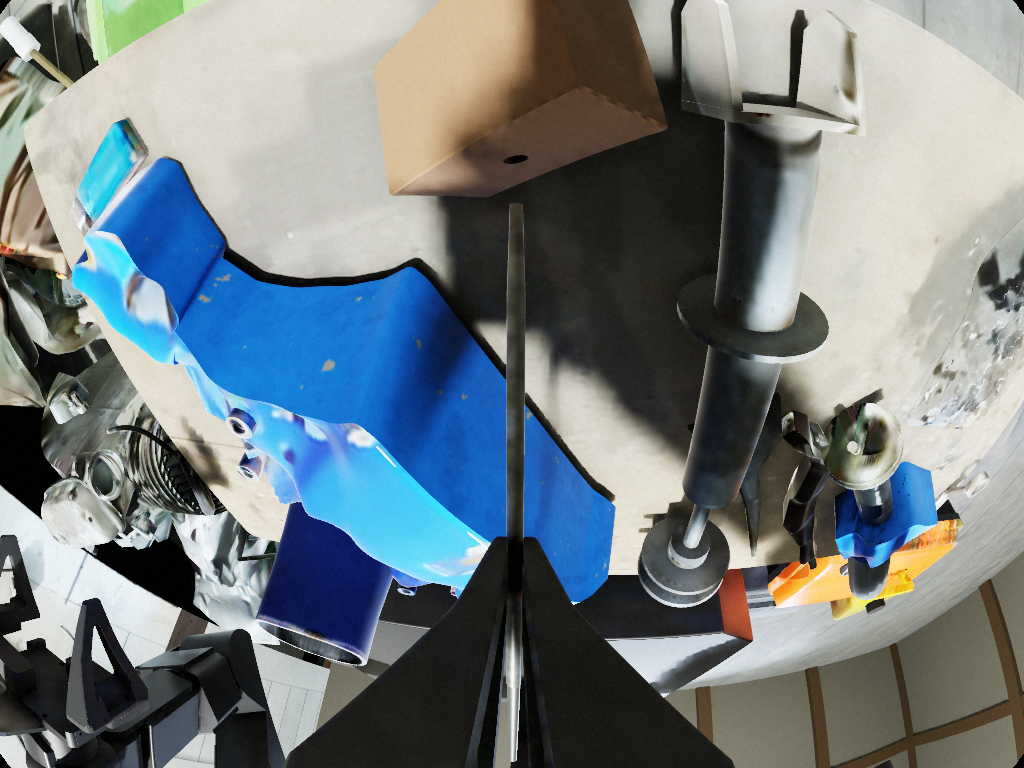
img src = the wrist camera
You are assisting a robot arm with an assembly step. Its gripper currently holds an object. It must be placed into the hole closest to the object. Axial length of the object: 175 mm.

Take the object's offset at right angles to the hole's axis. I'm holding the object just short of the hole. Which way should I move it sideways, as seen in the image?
Right.

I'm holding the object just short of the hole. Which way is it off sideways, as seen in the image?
Left.

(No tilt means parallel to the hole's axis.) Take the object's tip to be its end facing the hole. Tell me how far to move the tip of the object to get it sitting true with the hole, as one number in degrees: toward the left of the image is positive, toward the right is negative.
9.9°

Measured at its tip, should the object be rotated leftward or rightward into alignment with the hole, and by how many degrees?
Leftward, 9.9°

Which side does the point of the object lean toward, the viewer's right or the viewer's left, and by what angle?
The viewer's right, 9.9°

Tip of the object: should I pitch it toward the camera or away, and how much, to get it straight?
Toward, 4.7°

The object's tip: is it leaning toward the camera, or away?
away

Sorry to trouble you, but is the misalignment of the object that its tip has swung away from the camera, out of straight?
Yes
